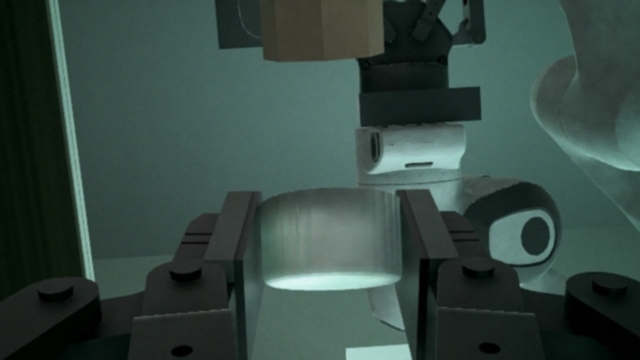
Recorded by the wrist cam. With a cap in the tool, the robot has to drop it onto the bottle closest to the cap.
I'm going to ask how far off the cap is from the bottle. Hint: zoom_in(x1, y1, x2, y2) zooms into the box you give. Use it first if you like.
zoom_in(170, 10, 520, 360)
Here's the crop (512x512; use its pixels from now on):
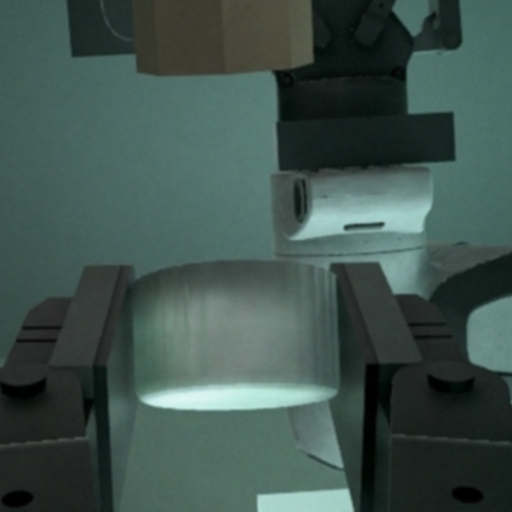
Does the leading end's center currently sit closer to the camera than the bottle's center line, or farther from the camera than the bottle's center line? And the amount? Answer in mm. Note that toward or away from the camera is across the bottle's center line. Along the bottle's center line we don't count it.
Hard to tell from this view: somewhere between 8.0 mm closer and 4.0 mm farther. A closer look or another angle would help.
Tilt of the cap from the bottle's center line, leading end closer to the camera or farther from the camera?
Farther
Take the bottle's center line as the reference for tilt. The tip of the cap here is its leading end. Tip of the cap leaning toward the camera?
No
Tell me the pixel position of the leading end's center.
[234, 283]
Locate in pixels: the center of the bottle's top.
[225, 67]
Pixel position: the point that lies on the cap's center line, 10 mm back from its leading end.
[237, 353]
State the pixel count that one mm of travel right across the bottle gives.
7.5
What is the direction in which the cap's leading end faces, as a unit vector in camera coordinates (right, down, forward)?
[-0.03, -0.97, 0.25]
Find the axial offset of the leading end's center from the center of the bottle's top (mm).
29.9
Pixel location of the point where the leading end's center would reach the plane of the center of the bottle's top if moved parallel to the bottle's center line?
[223, 67]
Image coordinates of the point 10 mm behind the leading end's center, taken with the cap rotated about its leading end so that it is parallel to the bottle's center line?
[238, 350]
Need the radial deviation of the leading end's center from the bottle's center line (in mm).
0.3
